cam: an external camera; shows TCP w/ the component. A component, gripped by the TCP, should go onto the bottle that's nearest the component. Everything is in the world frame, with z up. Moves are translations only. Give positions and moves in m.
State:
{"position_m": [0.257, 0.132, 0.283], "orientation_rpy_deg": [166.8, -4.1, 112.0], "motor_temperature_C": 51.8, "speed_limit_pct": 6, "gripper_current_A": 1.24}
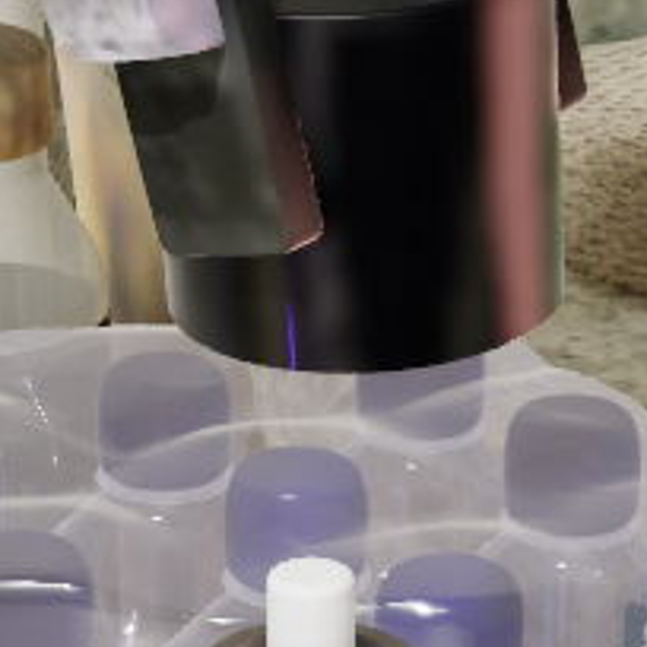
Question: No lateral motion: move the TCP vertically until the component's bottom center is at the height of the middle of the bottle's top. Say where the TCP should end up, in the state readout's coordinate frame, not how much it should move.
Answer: [0.257, 0.132, 0.242]
